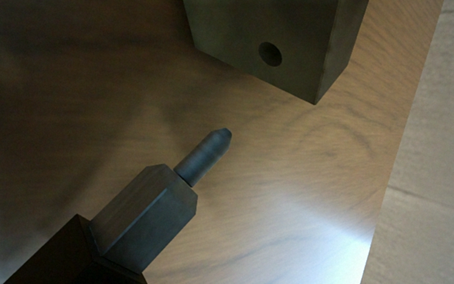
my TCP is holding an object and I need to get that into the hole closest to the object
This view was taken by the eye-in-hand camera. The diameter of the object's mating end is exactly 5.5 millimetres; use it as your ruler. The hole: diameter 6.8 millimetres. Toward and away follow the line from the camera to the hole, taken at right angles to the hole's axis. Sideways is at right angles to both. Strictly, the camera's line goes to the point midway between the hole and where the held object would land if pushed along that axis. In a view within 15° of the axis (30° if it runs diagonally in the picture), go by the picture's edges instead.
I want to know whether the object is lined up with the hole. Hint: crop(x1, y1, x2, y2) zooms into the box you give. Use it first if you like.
crop(130, 0, 390, 260)
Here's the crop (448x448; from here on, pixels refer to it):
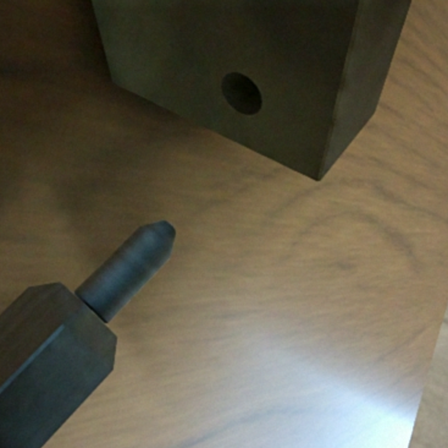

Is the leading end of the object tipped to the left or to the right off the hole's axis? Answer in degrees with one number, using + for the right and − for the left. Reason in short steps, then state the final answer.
Leading end at (170, 225)
20 mm back along its center line: (51, 347)
If it were straight, that would be at (54, 350)
The difference has a component of 3.3 px to the left
At about 8.99 px/mm, that's 3.3 / 8.99 = 0.4 mm
Its back end leans asin(0.4 / 20) = 1° that way, so its leading end points to the right
Answer: 1

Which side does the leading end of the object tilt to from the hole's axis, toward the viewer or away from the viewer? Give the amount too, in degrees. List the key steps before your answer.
If it were straight, the object would be seen about 67° from end-on
It's seen about 76° from end-on
Its back end leans 76 - 67 = 9° away from the viewer, so its leading end points toward the viewer
Answer: Toward, 9°

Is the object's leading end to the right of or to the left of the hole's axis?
Right
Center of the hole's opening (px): (241, 94)
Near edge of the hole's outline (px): (252, 81)
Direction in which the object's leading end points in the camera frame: [0.68, -0.70, 0.22]
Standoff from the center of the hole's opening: 22.1 mm
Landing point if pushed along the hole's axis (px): (269, 118)
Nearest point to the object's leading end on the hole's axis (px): (138, 197)
